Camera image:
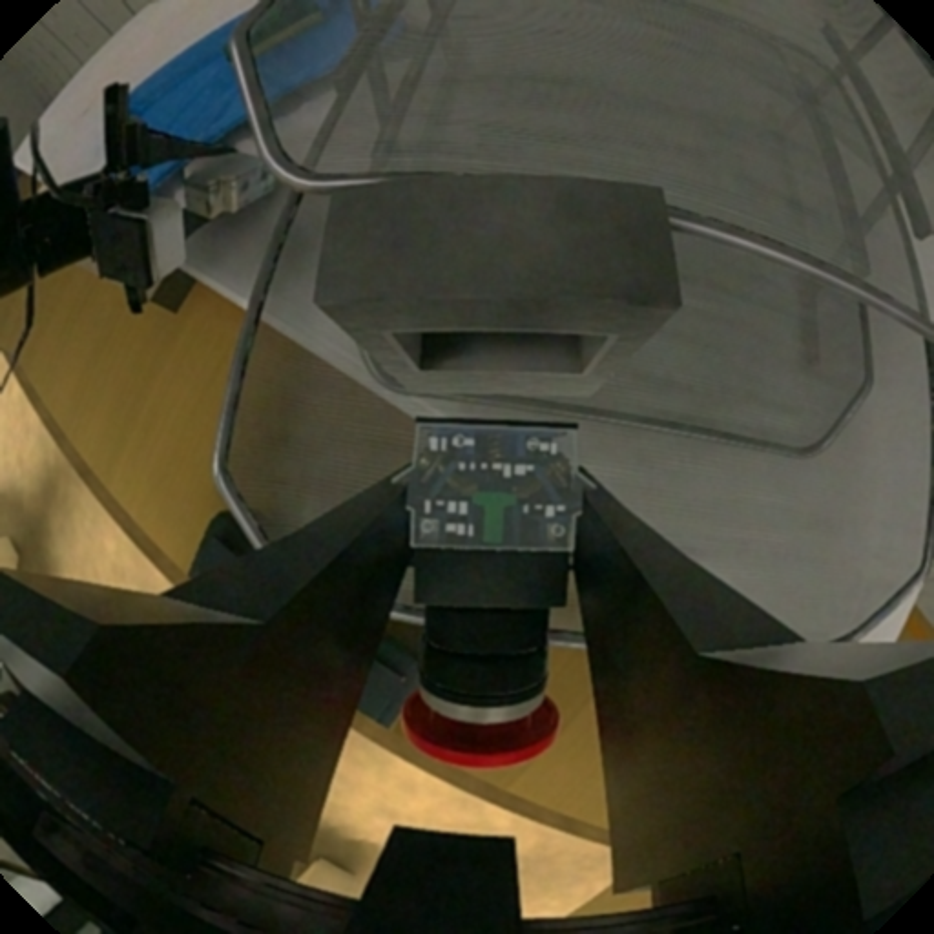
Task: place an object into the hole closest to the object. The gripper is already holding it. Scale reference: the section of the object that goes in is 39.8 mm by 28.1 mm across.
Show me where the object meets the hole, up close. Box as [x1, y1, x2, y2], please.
[180, 320, 740, 880]
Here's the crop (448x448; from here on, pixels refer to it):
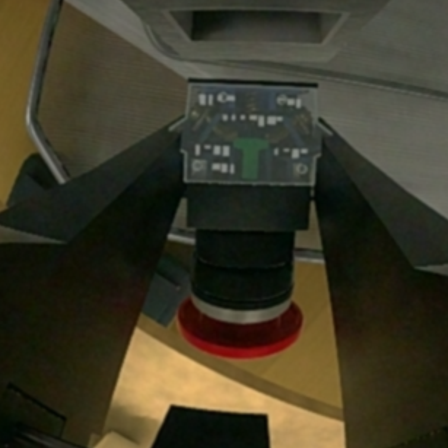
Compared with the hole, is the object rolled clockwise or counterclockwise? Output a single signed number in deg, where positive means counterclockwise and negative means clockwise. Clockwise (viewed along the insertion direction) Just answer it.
-5
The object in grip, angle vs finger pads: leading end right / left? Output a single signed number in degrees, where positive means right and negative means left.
-2
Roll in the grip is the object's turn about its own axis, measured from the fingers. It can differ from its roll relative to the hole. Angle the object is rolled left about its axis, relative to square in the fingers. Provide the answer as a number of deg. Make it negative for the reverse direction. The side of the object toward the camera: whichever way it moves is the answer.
-4
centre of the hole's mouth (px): (255, 28)
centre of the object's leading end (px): (250, 87)
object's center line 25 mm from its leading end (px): (247, 177)
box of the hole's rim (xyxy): [167, 10, 343, 44]
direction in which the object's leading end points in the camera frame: [0.04, -1.00, 0.03]
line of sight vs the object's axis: 83°
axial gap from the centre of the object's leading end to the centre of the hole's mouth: 17.3 mm
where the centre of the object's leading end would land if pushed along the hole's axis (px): (251, 27)
